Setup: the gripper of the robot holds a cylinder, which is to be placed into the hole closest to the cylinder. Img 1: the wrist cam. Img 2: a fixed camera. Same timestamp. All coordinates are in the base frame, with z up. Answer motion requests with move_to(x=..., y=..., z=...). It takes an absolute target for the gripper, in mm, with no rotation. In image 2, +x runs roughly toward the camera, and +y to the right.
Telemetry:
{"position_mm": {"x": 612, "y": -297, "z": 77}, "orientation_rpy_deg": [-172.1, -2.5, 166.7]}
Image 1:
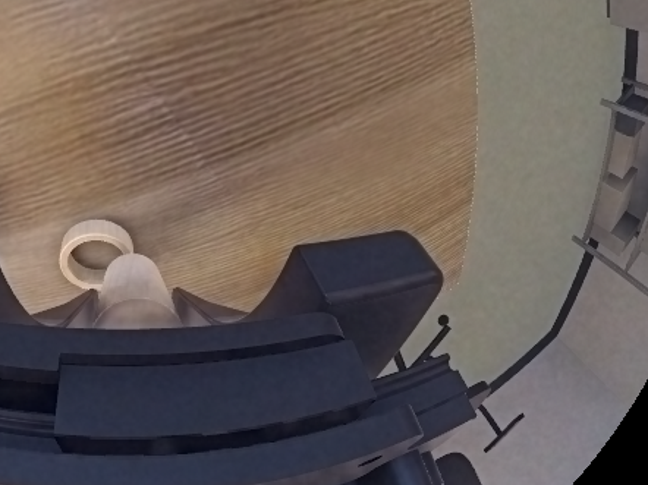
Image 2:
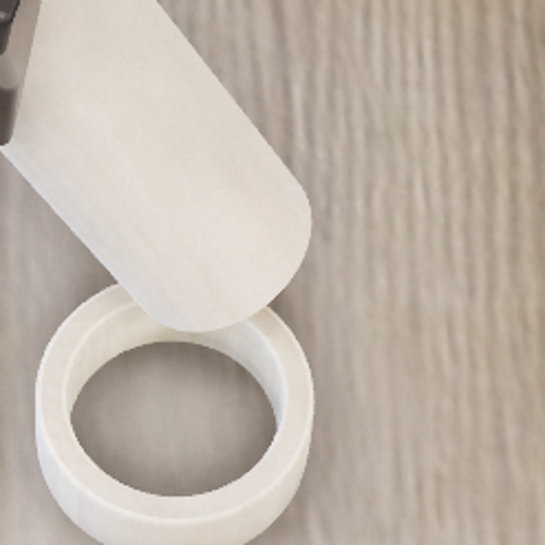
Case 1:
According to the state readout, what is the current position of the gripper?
{"x": 612, "y": -297, "z": 77}

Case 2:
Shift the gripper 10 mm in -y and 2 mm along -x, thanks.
move_to(x=610, y=-307, z=77)

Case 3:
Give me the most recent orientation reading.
[-172.1, -2.5, 166.7]

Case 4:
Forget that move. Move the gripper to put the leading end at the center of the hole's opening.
move_to(x=631, y=-302, z=63)
